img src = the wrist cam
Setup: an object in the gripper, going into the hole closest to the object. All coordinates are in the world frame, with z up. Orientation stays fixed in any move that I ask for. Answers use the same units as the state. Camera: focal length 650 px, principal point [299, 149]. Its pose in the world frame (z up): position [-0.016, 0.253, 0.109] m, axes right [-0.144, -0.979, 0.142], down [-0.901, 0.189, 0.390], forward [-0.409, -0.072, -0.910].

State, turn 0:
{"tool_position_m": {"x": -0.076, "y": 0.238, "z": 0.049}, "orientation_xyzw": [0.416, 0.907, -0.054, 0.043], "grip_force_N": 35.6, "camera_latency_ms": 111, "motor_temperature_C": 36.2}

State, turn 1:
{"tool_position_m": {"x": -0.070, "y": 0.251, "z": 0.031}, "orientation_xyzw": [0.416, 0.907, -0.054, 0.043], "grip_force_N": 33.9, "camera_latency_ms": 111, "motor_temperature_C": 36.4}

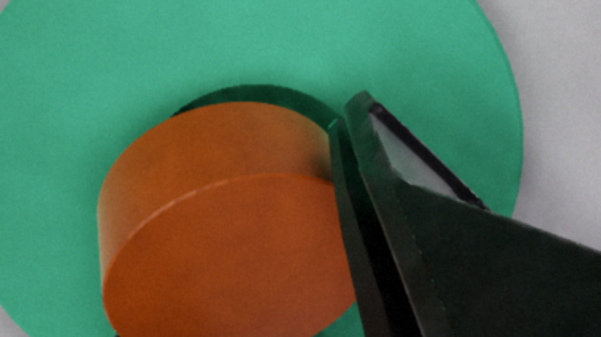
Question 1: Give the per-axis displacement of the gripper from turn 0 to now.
{"x": 0.006, "y": 0.013, "z": -0.018}
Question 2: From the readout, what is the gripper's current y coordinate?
0.251
